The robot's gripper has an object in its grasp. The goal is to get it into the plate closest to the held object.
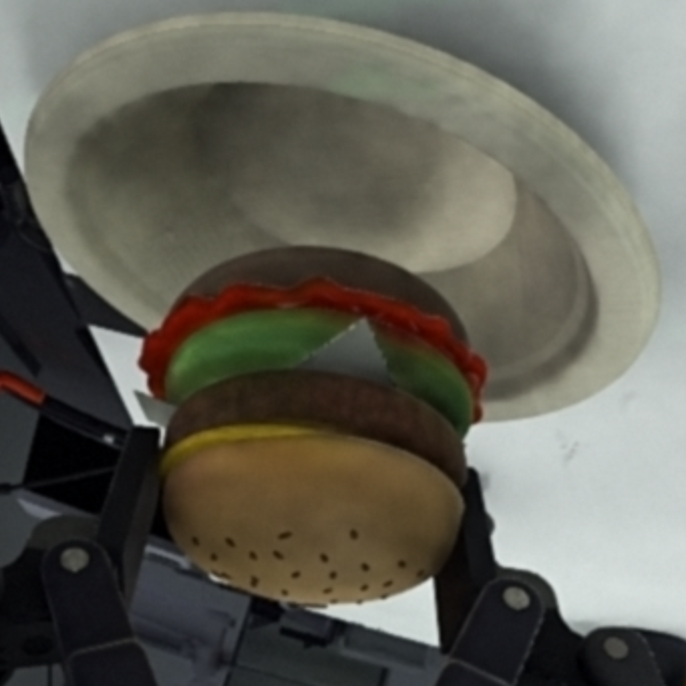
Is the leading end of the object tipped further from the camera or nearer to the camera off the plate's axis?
Further
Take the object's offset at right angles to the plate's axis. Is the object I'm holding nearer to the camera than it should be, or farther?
It's farther than it should be.
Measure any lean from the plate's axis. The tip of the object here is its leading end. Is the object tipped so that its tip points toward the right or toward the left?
Its tip points toward the left.
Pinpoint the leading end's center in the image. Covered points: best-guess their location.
(318, 340)
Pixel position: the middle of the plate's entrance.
(326, 283)
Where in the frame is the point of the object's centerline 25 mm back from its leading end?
(308, 427)
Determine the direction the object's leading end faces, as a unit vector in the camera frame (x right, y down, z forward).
[0.10, -0.86, 0.50]
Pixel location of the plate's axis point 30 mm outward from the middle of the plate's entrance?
(289, 391)
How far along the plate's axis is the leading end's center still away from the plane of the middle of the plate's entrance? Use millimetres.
11.5 mm
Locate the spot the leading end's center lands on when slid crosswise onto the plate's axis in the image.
(312, 322)
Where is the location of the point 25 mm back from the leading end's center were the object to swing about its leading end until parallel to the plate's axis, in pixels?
(288, 431)
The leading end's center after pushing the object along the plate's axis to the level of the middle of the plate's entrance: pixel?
(330, 301)
